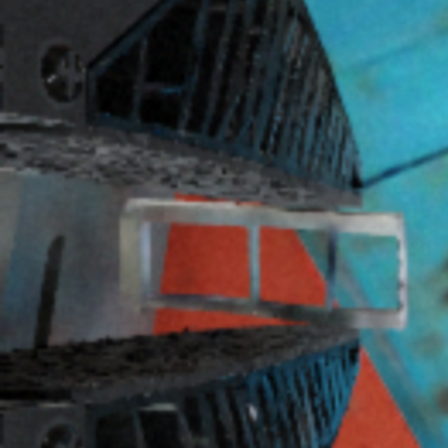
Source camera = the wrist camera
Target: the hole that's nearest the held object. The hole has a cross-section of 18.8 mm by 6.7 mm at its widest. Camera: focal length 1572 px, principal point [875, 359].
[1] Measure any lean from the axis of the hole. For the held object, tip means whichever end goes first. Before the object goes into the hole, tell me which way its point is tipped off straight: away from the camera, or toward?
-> Away
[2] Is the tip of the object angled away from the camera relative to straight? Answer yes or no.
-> yes
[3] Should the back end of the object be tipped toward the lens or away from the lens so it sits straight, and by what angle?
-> Away from the lens, 18°
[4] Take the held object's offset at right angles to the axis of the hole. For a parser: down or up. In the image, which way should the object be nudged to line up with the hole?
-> down
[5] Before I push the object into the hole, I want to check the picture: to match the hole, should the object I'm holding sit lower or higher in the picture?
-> lower
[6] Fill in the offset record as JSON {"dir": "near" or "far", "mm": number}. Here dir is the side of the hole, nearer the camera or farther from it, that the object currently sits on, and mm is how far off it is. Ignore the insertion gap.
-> {"dir": "far", "mm": 7.5}
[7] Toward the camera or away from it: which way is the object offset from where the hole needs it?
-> Away
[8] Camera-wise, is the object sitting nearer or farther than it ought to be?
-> farther
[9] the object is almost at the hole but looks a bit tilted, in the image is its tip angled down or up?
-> its tip is angled down.
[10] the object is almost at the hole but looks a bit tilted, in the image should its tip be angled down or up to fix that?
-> its tip should be angled up.
